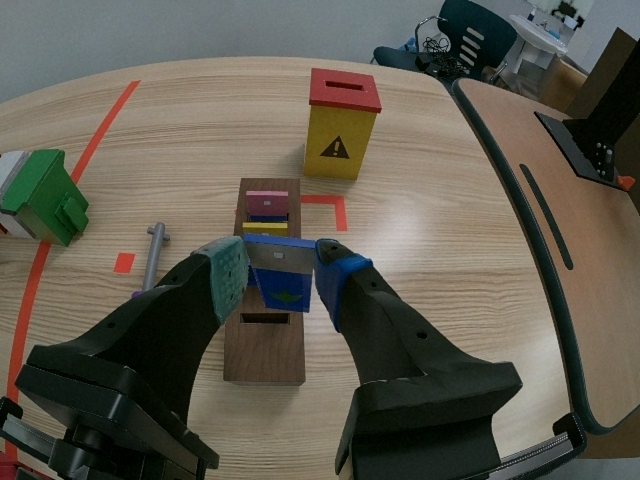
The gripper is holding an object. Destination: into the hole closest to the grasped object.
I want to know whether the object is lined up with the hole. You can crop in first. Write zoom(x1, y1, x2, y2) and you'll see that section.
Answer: zoom(180, 210, 330, 360)
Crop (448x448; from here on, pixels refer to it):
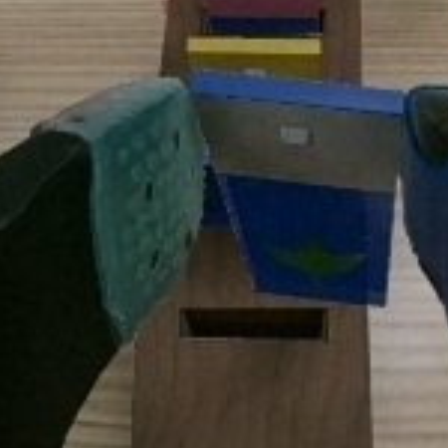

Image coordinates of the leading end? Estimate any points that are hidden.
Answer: [321, 293]

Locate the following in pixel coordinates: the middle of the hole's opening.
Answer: [251, 324]

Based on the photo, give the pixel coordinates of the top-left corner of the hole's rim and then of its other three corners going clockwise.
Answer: [179, 307], [325, 309], [325, 341], [178, 339]

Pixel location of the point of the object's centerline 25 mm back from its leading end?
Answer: [315, 247]

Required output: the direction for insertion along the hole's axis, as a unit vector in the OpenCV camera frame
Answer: [-0.12, 0.51, 0.85]

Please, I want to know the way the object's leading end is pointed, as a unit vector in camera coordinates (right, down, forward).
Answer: [-0.06, 0.52, 0.85]

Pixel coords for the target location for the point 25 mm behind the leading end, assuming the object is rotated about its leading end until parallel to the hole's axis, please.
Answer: [323, 248]

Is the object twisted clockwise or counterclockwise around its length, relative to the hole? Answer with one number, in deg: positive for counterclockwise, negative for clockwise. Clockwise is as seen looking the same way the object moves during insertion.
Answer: -8

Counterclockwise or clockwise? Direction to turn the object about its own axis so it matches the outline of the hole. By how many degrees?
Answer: 8° counterclockwise

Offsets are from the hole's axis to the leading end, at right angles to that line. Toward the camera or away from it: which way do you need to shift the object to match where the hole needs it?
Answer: Toward

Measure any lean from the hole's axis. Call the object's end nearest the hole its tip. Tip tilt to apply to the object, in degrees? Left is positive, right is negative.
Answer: +3°

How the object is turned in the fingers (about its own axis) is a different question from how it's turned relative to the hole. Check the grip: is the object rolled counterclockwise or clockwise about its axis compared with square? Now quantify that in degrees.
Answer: 7° clockwise

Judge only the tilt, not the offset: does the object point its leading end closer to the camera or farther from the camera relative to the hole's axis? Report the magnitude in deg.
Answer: 1° closer

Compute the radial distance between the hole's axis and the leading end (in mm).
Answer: 14.7
